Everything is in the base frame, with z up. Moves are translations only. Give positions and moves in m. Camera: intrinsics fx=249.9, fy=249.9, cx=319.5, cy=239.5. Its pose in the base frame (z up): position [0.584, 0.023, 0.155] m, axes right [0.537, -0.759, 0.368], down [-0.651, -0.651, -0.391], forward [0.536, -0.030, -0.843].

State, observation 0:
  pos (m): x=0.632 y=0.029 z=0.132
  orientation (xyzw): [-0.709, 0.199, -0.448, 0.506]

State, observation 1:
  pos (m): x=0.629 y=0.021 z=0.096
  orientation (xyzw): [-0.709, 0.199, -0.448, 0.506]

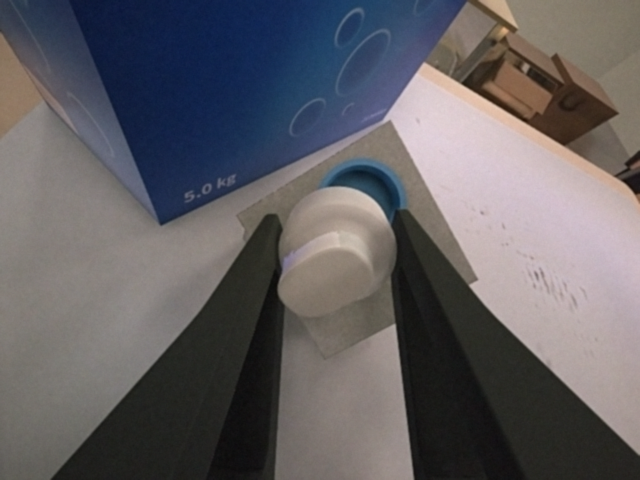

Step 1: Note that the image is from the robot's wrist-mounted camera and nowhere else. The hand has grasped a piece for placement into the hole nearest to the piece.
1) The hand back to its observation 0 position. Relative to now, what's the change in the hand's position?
x=0.003 y=0.008 z=0.036
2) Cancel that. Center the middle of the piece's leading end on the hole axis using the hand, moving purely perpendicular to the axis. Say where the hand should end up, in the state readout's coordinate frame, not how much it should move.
x=0.641 y=0.020 z=0.106
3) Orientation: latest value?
[-0.709, 0.199, -0.448, 0.506]
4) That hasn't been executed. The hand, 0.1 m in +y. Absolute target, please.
x=0.629 y=0.121 z=0.096
